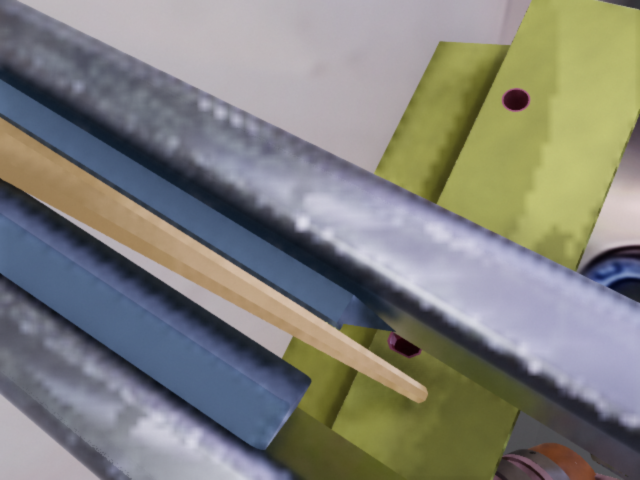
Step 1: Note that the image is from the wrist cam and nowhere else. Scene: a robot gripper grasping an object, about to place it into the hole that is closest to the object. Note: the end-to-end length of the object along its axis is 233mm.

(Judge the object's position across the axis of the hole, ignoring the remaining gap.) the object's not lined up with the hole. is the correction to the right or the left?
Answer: to the left

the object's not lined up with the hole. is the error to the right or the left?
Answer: to the right

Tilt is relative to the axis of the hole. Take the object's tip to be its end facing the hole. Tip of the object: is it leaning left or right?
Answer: Right.

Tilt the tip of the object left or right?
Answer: Left

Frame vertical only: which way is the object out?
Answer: Toward the bottom

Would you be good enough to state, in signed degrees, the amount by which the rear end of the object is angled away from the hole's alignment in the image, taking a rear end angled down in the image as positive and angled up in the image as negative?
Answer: -15°

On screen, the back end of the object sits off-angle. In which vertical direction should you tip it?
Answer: Down

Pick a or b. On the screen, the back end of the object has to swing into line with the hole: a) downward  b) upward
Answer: a
